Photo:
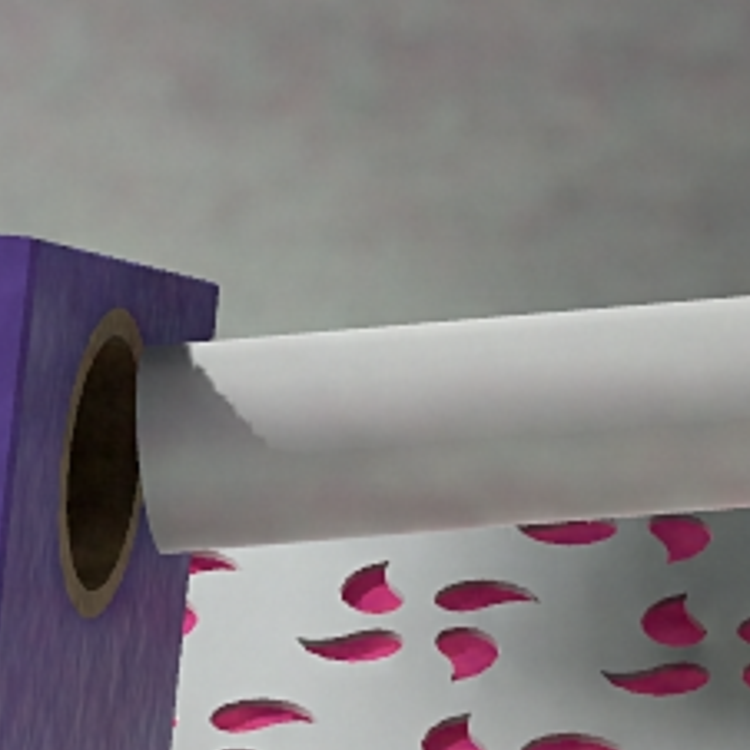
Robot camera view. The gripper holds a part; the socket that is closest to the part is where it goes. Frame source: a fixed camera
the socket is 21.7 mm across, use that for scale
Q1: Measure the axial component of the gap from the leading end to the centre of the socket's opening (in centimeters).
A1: 0.50 cm
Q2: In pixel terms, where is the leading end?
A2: (154,450)
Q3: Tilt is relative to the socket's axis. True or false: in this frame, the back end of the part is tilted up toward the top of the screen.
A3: True
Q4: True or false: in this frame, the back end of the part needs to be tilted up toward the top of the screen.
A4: False
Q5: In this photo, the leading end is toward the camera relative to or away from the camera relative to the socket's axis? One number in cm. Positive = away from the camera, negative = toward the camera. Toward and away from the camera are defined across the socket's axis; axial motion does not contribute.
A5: -0.27
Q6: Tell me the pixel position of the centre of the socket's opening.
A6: (105,463)
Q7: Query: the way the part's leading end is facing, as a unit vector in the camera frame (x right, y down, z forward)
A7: [-0.99, 0.09, 0.13]
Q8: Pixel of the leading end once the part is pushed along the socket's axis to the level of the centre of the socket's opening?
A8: (98,444)
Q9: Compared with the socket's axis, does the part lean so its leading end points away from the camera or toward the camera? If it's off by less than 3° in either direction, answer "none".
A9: Toward
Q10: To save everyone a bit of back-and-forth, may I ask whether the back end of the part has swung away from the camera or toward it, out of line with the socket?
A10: Away
